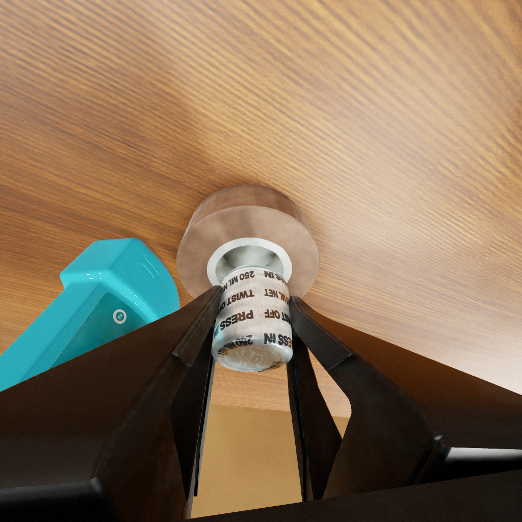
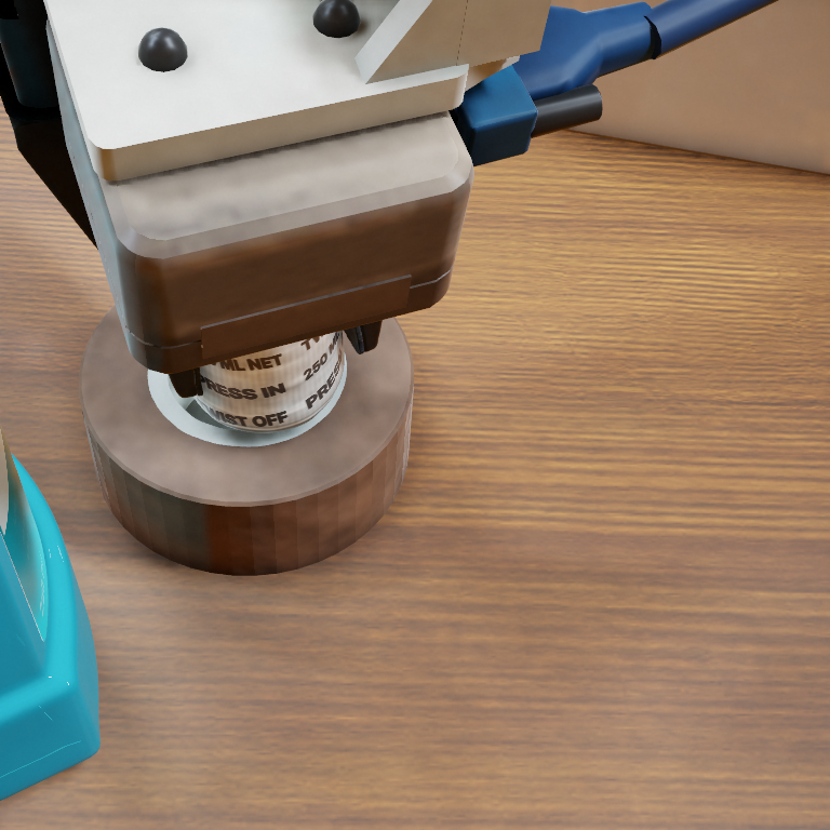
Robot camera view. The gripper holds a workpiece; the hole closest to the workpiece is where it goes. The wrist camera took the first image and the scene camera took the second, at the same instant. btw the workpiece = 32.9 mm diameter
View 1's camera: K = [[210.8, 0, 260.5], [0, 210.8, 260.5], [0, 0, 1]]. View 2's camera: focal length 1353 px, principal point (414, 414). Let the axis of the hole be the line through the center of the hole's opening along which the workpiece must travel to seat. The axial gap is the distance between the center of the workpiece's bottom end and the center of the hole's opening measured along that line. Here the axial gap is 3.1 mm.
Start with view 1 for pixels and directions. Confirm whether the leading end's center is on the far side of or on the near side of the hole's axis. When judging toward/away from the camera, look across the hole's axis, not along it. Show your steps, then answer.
View 1: leading end at (254, 284), hole at (249, 273)
View 2: leading end at (266, 373), hole at (247, 368)
Let g be the gap along the axis, d the offset away from view 1's camera, and s the offset to the right in view 1
s ≈ 2.1 mm
In view 1 it looks 6.0 mm out along the axis: 0.66 g + 0.75 d - 0.01 s = 6.0
In view 2 it looks -1.3 mm out along the axis: 0.66 g - 0.72 d + 0.24 s = -1.3
Solving: g = 3.1 mm, d = 5.3 mm
Answer: far side
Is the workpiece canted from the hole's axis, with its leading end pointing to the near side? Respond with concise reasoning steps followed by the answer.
Leading end at (254, 284)
30 mm back along its center line: (252, 343)
If it were straight, that would be at (257, 339)
The difference has a component of 4.1 px to the far side
At about 1.38 px/mm, that's 4.1 / 1.38 = 3.0 mm
Its back end leans asin(3.0 / 30) = 6° that way, so its leading end points to the near side
Answer: yes
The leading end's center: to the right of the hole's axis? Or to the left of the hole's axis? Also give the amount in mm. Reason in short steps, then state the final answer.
Leading end at (254, 284), hole at (249, 273)
Gap along the axis ≈ 3.1 mm
Pushed straight in, it lands at (254, 280)
Its miss has a component of 4.1 px right
Scale that way ≈ 1.98 px/mm
Offset = 4.1 / 1.98 = 2.1 mm
Answer: 2.1 mm right
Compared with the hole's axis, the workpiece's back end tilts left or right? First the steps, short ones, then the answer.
Leading end at (254, 284)
30 mm back along its center line: (252, 343)
If it were straight, that would be at (257, 339)
The difference has a component of 4.3 px left
At about 2.53 px/mm, that's 4.3 / 2.53 = 1.7 mm
Its back end leans asin(1.7 / 30) = 3° that way, so its leading end points right
Answer: left
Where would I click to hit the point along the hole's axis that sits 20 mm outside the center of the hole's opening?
(250, 304)
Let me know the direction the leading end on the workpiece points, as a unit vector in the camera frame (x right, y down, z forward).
[0.00, -0.70, 0.72]
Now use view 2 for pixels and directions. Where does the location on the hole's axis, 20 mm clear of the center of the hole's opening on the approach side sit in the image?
(243, 302)
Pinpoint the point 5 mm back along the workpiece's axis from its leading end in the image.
(264, 359)
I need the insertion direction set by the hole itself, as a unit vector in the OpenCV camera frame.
[-0.05, 0.63, 0.78]
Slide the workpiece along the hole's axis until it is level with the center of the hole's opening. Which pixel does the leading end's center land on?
(266, 383)
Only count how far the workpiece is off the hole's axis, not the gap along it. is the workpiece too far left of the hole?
no
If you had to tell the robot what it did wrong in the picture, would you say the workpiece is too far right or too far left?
I'd say it's too far right.
